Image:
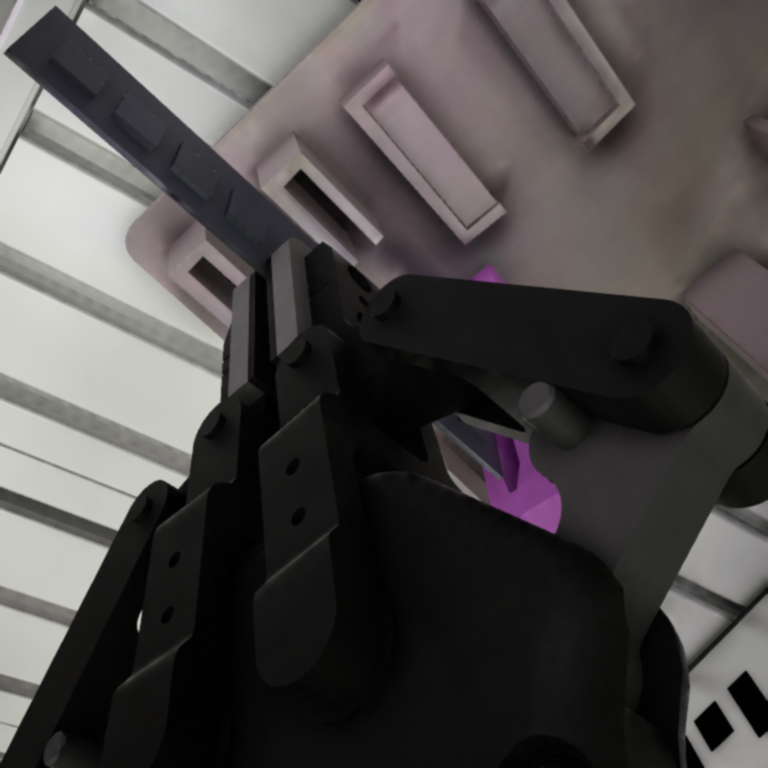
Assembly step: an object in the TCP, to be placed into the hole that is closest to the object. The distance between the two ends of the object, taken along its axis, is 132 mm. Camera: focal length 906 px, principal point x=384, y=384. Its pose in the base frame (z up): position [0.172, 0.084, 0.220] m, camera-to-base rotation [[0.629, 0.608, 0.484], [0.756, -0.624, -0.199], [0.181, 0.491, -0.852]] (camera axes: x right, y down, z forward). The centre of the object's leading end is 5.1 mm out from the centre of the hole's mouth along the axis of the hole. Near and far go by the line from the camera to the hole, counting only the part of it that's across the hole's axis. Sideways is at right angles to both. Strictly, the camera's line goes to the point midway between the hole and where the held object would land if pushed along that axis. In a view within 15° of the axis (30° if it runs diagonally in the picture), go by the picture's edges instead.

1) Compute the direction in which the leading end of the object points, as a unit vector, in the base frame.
[1.00, 0.06, 0.03]
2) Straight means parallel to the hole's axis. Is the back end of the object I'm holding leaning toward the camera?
No.
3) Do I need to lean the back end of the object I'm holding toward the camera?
Yes.
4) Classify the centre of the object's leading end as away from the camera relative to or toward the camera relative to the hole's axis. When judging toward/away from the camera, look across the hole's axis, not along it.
toward
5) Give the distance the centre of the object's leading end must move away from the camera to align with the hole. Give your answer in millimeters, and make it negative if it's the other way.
2
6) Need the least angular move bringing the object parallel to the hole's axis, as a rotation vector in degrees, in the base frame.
[0, 2, -3]
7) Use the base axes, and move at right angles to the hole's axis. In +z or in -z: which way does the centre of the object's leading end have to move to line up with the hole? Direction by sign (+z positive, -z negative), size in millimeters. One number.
-2
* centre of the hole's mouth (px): x=504, y=447
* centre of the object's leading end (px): x=493, y=439
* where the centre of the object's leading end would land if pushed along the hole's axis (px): x=505, y=451
